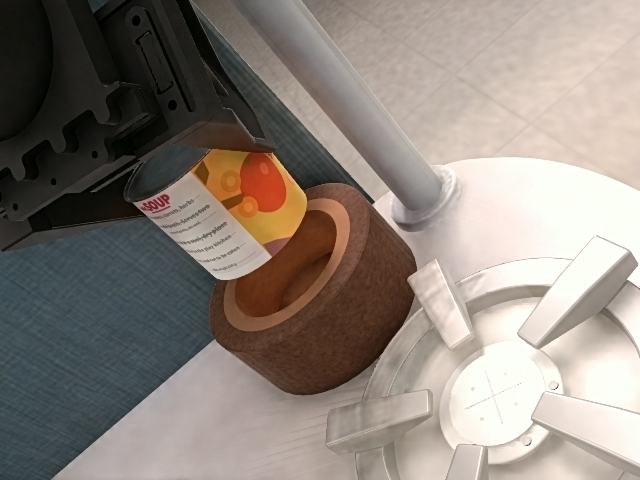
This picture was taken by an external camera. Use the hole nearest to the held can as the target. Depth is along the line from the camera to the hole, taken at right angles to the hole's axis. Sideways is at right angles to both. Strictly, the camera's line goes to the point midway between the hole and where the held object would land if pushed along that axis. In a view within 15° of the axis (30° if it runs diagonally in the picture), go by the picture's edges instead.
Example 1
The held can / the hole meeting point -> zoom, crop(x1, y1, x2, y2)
crop(90, 70, 400, 380)
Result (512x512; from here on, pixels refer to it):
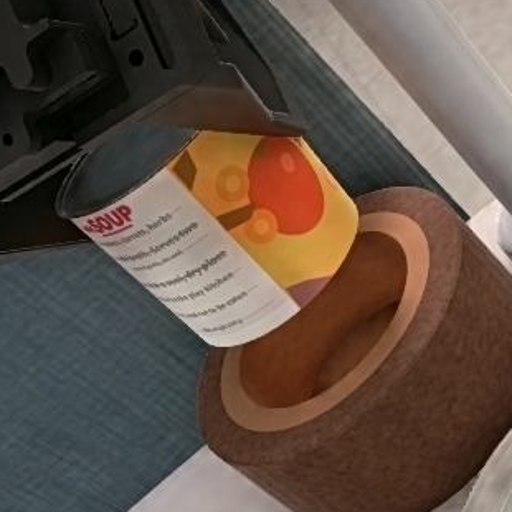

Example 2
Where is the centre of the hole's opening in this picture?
(320, 316)

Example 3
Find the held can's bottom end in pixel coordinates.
(276, 267)

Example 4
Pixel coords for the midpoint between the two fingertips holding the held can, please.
(203, 168)

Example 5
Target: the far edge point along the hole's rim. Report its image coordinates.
(282, 281)

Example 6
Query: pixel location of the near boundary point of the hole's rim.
(364, 357)

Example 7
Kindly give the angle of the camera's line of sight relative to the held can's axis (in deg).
64

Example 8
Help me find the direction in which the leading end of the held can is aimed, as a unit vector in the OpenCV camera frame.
[0.57, 0.65, 0.50]

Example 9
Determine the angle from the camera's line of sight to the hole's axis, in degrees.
59

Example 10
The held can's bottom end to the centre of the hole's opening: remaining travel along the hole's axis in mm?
24 mm

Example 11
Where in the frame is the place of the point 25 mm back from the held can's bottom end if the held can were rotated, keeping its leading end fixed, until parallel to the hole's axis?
(217, 213)

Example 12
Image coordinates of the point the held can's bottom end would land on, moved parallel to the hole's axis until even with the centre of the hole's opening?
(327, 314)

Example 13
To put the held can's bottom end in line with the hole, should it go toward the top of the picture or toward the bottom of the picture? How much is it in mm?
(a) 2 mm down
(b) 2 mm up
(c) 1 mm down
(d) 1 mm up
a

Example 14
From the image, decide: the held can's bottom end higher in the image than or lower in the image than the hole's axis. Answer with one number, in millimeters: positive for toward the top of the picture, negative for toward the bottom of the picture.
2

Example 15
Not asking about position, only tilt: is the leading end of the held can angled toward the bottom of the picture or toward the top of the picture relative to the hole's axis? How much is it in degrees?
4° down

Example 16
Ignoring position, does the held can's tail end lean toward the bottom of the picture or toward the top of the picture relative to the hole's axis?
Up

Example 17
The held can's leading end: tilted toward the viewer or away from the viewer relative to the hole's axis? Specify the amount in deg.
2° toward
